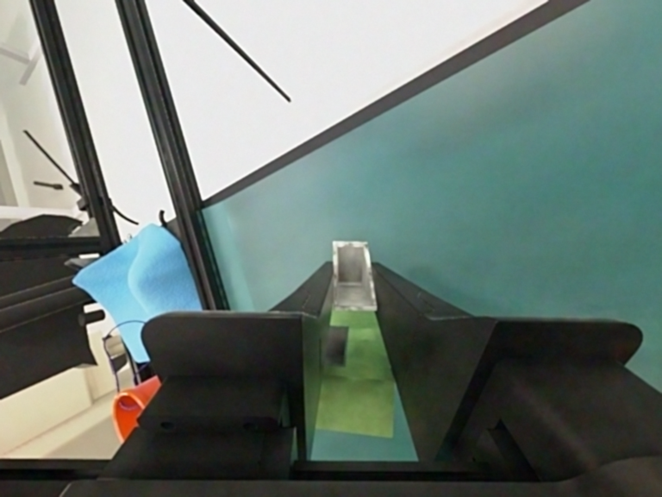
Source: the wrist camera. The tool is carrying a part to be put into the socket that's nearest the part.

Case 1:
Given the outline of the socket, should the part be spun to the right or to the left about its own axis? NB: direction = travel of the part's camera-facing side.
Left
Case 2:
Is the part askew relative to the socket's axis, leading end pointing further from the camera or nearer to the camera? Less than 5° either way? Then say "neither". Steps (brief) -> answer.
If it were straight, the part would be seen about 71° from end-on
It's seen about 70° from end-on
Its tail end leans 71 - 70 = 1° nearer to the camera, so its leading end points further from the camera
=> neither
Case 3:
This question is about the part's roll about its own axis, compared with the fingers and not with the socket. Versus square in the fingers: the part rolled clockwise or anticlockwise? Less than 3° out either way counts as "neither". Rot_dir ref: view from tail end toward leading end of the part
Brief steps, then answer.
Across its leading end, its midline runs from (333, 298) to (369, 298)
Square in the fingers, that would run from (333, 298) to (369, 298)
So it's rolled about 0°
=> neither
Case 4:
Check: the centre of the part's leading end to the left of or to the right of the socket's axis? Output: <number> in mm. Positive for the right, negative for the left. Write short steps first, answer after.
Leading end at (351, 298), socket at (325, 341)
Gap along the axis ≈ 20.3 mm
Pushed straight in, it lands at (350, 337)
Its miss has a component of 24.7 px to the right
Scale that way ≈ 1.99 px/mm
Offset = 24.7 / 1.99 = 12.4 mm
=> 12.4
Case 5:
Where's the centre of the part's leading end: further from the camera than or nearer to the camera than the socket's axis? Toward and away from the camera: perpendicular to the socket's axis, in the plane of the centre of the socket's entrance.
Further
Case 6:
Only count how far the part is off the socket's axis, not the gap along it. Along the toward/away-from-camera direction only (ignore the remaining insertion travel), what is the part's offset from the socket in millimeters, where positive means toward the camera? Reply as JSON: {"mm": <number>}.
{"mm": -5.3}
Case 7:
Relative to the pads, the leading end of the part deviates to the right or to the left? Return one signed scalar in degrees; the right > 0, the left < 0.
1
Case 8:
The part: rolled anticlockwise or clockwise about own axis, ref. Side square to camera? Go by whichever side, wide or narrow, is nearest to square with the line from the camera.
Anticlockwise
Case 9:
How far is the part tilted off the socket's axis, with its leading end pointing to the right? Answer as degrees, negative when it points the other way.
0
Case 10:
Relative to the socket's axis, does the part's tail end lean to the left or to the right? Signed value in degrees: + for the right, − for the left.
0
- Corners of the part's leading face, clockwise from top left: (332, 288), (364, 288), (376, 311), (334, 311)
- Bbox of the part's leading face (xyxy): [332, 288, 376, 311]
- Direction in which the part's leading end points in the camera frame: [-0.01, 0.99, 0.13]
